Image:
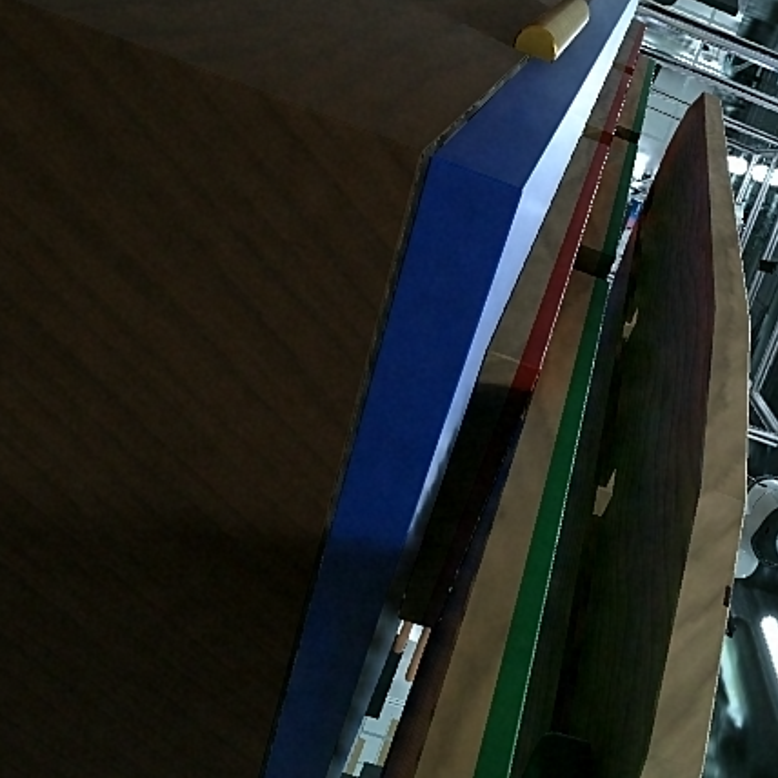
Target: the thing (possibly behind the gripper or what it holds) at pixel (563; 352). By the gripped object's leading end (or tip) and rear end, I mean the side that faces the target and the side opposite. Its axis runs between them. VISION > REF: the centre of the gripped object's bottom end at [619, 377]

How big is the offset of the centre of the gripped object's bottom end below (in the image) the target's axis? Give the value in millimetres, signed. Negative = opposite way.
+1.4
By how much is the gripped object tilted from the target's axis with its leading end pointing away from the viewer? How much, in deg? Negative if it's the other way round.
0
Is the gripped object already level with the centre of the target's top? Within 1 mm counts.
No
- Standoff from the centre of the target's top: 17.6 mm
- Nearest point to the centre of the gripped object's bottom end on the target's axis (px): [622, 374]
